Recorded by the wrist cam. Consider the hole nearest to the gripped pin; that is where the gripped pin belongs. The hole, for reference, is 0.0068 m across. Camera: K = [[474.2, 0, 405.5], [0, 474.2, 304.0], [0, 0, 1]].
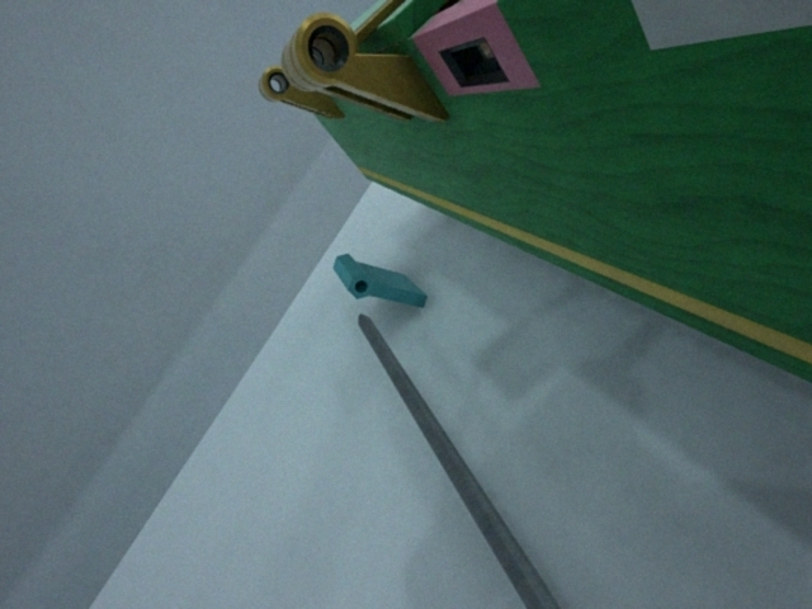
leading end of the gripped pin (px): (360, 316)
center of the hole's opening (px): (361, 286)
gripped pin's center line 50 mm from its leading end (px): (397, 374)
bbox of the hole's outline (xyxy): [354, 280, 367, 292]
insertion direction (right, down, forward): [-0.32, -0.35, 0.88]
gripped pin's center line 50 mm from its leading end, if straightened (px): (394, 368)
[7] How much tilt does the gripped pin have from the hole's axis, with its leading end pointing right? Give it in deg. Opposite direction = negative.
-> -1.0
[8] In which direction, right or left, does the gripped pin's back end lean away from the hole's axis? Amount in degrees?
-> right, 1.0°
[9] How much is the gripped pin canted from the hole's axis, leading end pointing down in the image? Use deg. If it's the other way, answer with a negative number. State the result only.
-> -2.8
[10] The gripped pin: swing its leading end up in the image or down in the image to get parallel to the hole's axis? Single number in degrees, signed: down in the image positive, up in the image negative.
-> +2.8
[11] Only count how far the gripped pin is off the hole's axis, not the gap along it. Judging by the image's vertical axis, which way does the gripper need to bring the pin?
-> Up
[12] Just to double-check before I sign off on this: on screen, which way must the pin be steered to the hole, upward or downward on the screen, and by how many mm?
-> Upward, 1 mm
